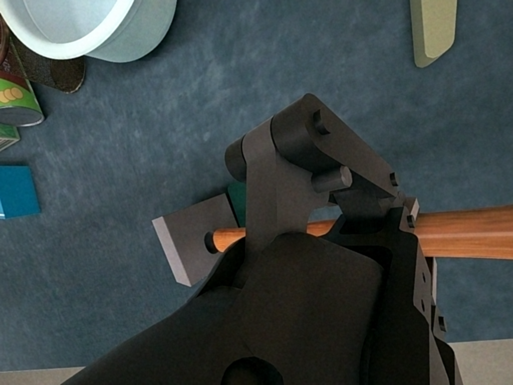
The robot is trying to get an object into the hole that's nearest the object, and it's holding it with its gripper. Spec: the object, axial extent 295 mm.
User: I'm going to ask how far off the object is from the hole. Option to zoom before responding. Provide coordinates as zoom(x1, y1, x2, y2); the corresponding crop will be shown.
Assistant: zoom(160, 170, 260, 270)
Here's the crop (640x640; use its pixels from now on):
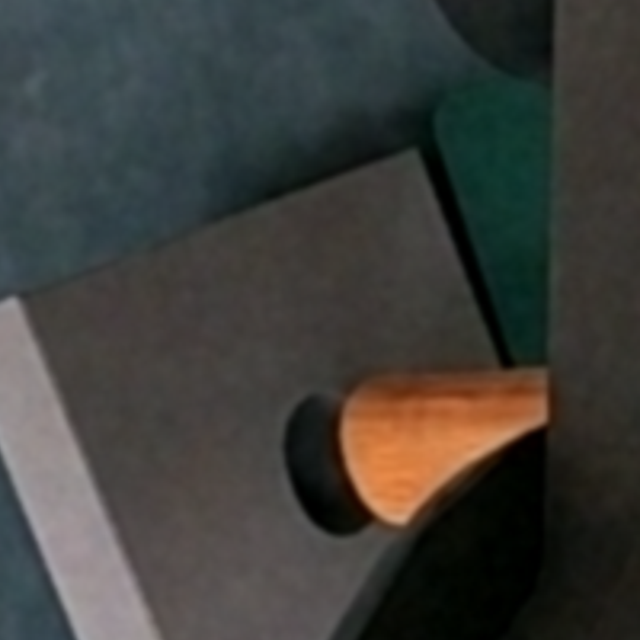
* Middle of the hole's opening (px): [336, 463]
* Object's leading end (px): [387, 449]
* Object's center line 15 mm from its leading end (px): [430, 447]
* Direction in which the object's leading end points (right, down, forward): [-0.67, 0.20, 0.71]
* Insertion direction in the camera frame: [-0.66, 0.21, 0.72]
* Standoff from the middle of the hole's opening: 15.5 mm
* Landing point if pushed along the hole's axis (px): [347, 451]
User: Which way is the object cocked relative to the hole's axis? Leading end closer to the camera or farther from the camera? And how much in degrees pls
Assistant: 1° closer
